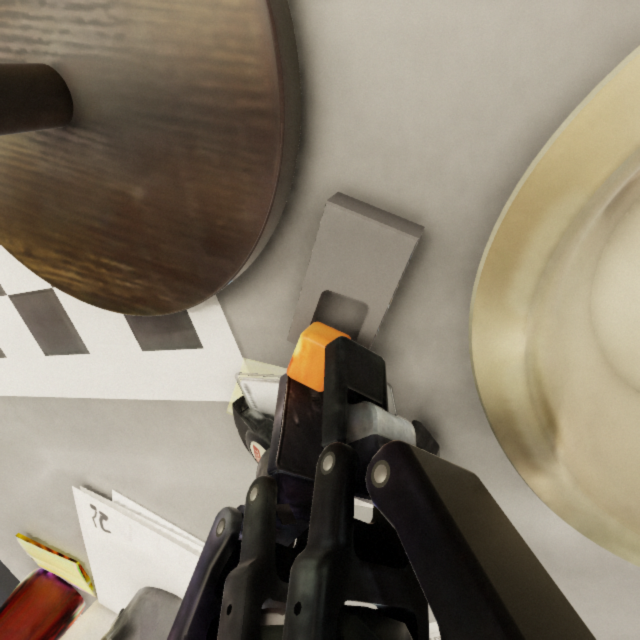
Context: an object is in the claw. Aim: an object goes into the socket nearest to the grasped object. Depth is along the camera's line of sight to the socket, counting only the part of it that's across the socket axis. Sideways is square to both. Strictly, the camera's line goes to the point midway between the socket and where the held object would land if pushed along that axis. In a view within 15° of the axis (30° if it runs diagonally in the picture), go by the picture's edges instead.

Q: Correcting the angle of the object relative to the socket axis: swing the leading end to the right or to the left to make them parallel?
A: Left

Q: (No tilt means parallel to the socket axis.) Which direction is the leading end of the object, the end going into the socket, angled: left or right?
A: right

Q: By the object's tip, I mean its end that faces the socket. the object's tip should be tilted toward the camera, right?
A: yes

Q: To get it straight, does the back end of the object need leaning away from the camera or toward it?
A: Away from the camera

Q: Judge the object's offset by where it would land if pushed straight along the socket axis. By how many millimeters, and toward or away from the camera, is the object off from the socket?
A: 11 mm away from the camera.

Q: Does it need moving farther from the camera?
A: No.
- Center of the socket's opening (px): (336, 322)
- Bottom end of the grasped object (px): (325, 348)
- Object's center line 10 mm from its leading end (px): (313, 360)
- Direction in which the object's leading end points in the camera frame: [0.45, -0.35, 0.82]
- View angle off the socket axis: 36°
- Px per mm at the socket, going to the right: 2.8
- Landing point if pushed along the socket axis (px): (328, 345)
